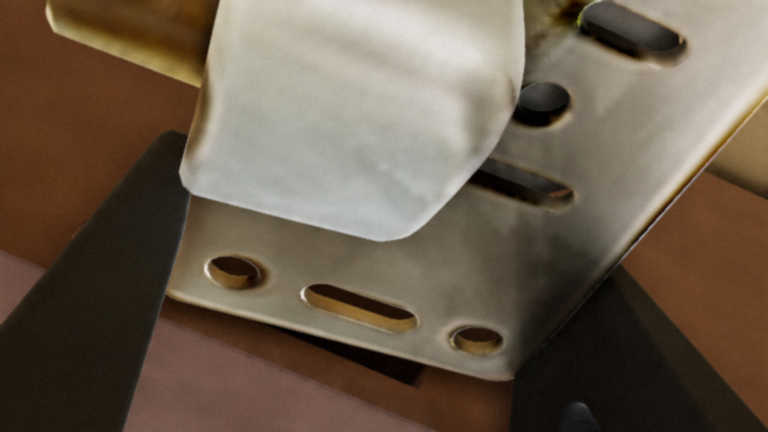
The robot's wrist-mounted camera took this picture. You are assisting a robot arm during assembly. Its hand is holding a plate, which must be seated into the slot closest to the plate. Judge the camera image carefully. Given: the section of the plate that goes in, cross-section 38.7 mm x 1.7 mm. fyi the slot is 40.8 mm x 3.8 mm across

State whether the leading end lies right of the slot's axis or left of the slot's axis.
right
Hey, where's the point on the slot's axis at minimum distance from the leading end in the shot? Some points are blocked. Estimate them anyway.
(262, 284)
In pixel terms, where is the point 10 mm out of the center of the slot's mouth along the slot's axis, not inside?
(277, 250)
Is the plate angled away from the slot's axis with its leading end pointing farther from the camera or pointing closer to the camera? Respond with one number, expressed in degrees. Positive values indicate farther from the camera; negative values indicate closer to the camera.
2.3
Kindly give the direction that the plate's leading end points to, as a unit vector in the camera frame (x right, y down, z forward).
[-0.34, 0.59, 0.73]
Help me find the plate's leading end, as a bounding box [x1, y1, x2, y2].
[160, 283, 490, 387]
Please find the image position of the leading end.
(332, 337)
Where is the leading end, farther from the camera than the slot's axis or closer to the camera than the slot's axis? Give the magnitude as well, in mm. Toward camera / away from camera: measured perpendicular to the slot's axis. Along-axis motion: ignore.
2.1 mm closer
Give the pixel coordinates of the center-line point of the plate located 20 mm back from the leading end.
(399, 225)
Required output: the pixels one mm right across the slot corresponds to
9.2
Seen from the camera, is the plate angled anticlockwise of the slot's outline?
Yes
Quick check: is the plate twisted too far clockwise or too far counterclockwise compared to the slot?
counterclockwise
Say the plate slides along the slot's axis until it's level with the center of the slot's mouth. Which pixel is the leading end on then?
(321, 356)
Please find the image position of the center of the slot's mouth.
(253, 304)
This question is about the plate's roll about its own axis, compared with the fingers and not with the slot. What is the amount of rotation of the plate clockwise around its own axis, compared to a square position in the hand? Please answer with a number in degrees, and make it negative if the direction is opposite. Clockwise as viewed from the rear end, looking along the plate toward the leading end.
3.4
